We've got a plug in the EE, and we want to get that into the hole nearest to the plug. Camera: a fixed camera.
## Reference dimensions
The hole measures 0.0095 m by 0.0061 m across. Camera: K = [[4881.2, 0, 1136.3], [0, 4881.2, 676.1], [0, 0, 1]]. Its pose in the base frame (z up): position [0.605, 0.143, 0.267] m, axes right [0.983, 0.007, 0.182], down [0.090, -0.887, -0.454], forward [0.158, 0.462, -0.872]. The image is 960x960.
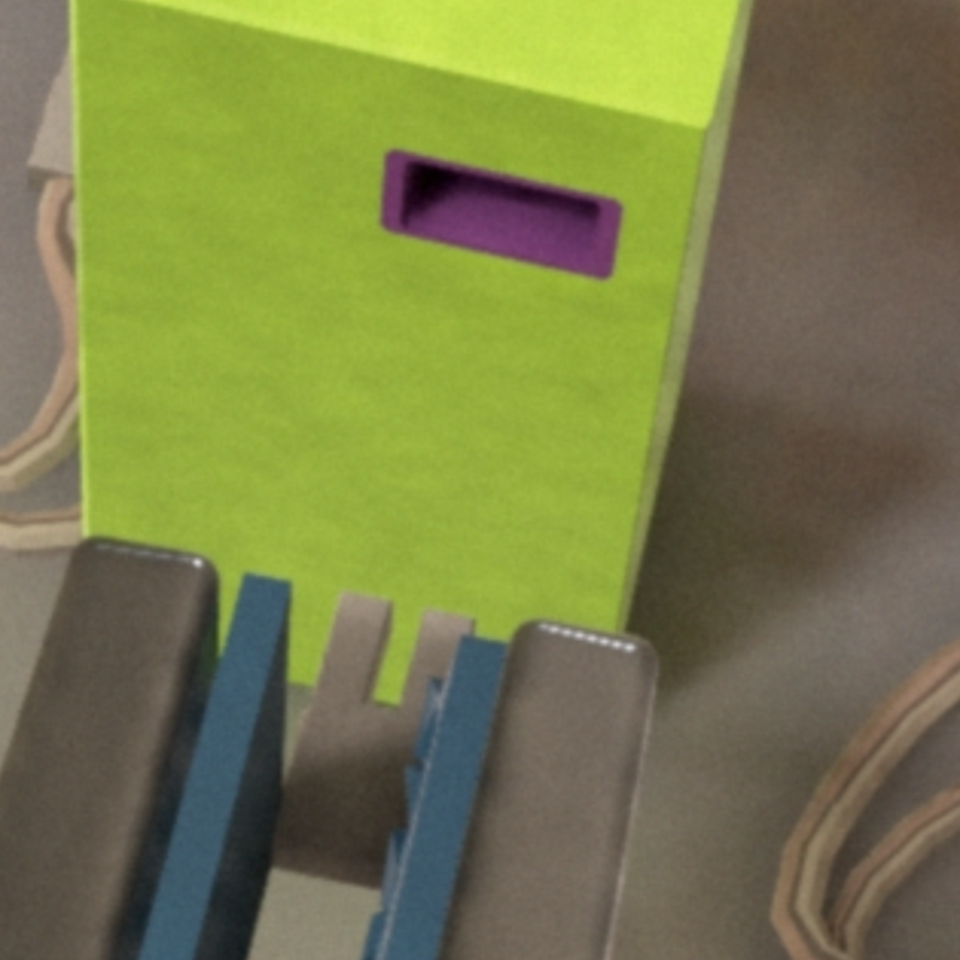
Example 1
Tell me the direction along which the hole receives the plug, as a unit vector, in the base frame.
[0.14, 0.99, 0.00]

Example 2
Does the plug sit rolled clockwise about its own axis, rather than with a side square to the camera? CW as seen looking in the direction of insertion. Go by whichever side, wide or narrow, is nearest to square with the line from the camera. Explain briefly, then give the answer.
Across its leading end, its midline runs from (340, 605) to (475, 633)
Square to the camera, that would run from (341, 601) to (475, 637)
So it's rolled about 6° counterclockwise
Final answer: No

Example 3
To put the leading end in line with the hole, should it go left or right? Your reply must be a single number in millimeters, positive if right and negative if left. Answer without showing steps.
-0.5

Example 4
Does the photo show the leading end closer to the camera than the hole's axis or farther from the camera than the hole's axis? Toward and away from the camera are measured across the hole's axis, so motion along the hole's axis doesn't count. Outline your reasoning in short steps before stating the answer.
Leading end at (408, 619), hole at (500, 215)
Gap along the axis ≈ 23.6 mm
Pushed straight in, it lands at (517, 194)
Its miss has a component of 24.8 px closer to the camera
Scale that way ≈ 11.28 px/mm
Offset = 24.8 / 11.28 = 2.2 mm
Final answer: Closer

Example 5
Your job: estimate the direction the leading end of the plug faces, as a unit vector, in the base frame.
[0.15, 0.99, -0.05]

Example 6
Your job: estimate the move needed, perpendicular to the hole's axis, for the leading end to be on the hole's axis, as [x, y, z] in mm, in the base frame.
[-0.7, 0.1, -2.2]

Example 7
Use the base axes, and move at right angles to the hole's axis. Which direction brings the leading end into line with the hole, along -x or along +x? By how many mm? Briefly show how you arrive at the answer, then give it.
Move right ≈ -0.5 mm, along [0.99, -0.14, -0.07]
Move farther from the camera ≈ 2.2 mm, along [-0.06, 0.01, -1.00]
x: -0.5 × 0.99 + 2.2 × -0.06 = -0.6 mm
Final answer: 0.6 mm -x

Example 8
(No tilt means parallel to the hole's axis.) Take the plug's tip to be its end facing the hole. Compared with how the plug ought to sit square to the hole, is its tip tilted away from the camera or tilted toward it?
Away from the camera

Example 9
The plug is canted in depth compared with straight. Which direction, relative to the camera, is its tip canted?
Away from the camera
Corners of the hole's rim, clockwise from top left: (405, 158), (603, 203), (592, 271), (399, 227)
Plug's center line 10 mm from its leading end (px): (357, 807)
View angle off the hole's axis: 58°
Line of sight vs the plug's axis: 60°
